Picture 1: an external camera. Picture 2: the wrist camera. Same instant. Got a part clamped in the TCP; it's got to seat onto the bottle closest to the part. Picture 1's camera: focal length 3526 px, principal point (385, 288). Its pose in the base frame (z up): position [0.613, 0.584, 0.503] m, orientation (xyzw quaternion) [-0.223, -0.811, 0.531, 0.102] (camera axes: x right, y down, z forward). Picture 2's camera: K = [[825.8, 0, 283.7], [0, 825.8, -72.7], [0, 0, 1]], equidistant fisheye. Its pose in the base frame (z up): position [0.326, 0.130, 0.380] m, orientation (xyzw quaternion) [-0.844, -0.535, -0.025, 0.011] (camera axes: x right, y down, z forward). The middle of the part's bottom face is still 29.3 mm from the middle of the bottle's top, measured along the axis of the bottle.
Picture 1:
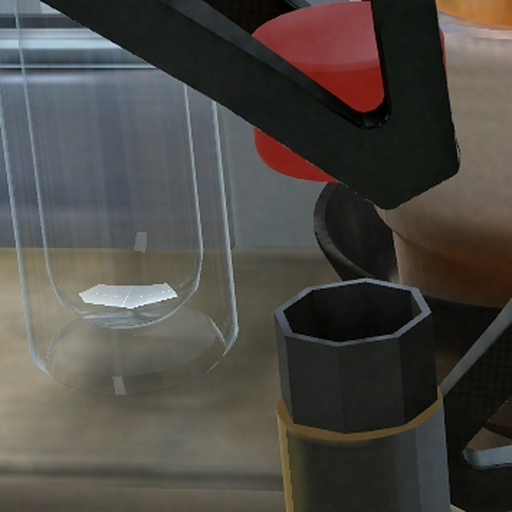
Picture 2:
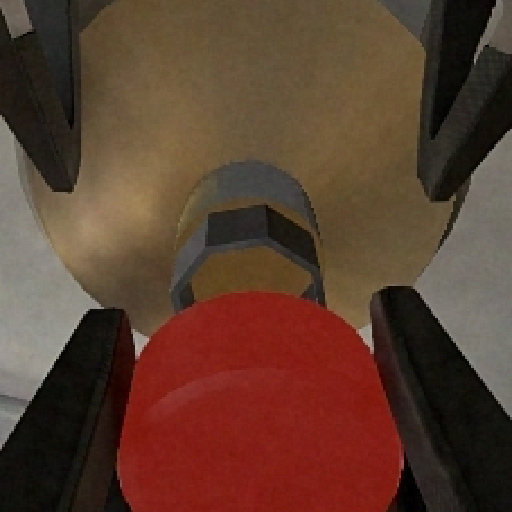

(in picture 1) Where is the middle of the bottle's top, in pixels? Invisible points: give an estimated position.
(352, 311)
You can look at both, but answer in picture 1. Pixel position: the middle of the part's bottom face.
(353, 147)
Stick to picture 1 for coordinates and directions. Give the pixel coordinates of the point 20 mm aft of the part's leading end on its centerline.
(343, 32)
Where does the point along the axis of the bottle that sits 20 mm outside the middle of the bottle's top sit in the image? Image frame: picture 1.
(342, 200)
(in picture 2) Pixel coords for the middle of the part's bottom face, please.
(255, 390)
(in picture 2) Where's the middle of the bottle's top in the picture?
(250, 309)
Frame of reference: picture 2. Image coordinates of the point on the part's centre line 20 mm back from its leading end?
(261, 483)
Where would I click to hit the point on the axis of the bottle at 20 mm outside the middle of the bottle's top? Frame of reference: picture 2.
(252, 370)
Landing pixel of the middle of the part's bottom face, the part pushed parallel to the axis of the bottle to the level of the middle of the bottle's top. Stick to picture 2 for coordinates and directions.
(251, 295)
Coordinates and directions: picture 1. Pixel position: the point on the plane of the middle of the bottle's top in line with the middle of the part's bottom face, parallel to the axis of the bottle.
(367, 310)
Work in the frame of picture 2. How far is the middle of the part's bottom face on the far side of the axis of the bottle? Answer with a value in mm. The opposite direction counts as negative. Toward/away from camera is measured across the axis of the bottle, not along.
-3
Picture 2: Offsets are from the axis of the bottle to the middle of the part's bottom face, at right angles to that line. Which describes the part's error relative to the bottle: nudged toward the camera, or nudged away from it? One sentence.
It's nudged toward the camera.
